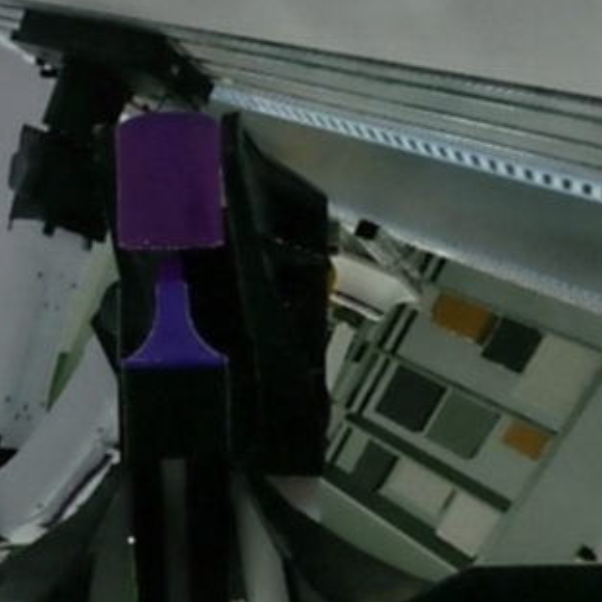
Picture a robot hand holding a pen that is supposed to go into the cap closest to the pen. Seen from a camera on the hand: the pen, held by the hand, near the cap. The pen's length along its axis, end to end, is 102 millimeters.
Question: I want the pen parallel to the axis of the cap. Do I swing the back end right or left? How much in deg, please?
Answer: 1° left

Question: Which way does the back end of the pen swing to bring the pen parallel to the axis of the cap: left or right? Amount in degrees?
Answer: 1° left

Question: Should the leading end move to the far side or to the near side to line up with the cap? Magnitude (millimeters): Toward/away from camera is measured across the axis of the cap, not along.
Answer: Hard to tell from this view: probably between 9 mm to the near side and 9 mm to the far side. I'd look again from closer, or from another side.

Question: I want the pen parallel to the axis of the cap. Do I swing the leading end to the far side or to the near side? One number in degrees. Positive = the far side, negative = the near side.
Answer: -3
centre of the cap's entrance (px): [170, 244]
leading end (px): [170, 257]
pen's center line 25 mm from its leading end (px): [174, 354]
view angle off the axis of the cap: 83°
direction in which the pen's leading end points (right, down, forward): [-0.04, -1.00, -0.03]
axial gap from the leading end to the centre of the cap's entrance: 3 mm
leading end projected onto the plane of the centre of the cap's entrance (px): [170, 244]
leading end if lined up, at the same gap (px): [170, 257]
